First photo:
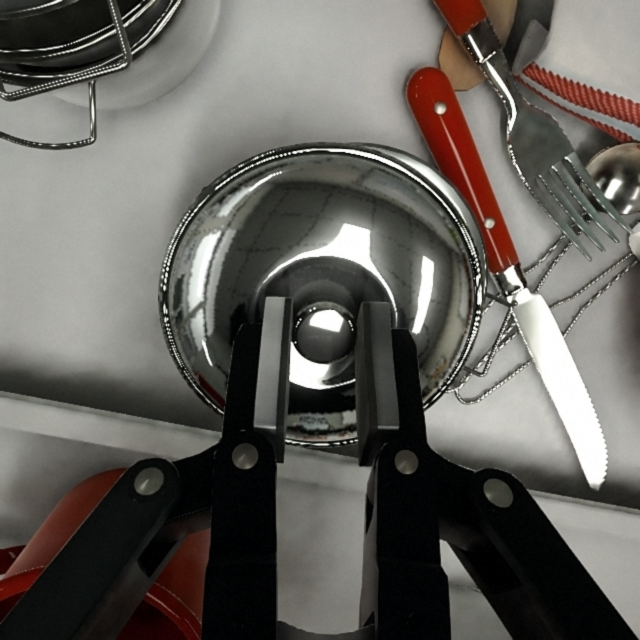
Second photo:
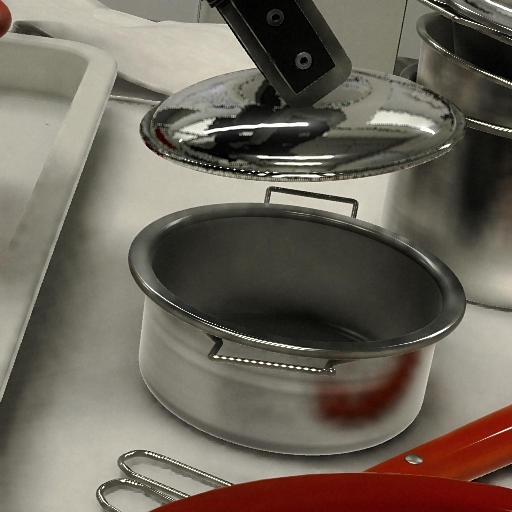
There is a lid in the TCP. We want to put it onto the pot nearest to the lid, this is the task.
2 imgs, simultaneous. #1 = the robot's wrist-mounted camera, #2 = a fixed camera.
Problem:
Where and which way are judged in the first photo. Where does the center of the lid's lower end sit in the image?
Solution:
[322, 310]

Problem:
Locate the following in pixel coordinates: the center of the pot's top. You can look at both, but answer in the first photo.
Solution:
[355, 285]

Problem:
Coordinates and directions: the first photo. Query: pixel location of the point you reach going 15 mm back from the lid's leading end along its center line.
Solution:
[324, 330]

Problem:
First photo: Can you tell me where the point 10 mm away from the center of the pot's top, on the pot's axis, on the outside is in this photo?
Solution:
[359, 289]

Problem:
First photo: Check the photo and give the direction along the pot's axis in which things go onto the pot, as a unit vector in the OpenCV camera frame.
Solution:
[-0.07, -0.23, 0.97]

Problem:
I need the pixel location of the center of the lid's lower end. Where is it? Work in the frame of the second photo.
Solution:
[302, 126]

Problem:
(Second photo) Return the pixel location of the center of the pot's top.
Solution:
[298, 267]

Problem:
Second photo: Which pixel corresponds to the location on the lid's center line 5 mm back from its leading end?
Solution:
[302, 110]

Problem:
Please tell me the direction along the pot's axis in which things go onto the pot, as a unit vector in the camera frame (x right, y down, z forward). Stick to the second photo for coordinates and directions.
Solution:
[-0.14, 0.90, 0.41]

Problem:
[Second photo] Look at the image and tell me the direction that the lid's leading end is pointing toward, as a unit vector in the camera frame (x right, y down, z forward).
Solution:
[0.03, 0.91, 0.41]

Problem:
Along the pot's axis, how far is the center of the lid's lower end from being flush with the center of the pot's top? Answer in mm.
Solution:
39 mm

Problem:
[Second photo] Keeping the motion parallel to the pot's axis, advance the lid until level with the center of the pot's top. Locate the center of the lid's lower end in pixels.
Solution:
[283, 245]

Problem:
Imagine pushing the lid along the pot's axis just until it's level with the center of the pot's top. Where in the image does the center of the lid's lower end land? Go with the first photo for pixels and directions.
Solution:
[314, 287]

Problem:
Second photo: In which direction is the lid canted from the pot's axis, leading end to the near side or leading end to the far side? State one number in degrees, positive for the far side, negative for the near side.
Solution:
1

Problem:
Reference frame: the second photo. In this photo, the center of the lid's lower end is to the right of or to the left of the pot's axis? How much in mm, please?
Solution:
left, 6 mm

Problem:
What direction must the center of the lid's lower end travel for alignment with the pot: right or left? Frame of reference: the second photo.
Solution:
right

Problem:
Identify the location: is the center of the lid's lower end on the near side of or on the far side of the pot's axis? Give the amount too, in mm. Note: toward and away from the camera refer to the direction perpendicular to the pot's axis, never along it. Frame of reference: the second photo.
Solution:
far side, 14 mm

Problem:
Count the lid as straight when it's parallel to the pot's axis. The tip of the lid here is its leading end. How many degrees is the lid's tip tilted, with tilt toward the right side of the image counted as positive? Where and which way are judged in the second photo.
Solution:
9°

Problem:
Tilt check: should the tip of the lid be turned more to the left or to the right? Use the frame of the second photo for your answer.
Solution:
left

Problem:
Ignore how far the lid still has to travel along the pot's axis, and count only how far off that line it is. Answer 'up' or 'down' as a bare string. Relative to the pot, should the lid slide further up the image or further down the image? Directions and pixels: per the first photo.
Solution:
up

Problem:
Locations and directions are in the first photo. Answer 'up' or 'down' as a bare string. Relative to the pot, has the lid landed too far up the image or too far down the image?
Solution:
down
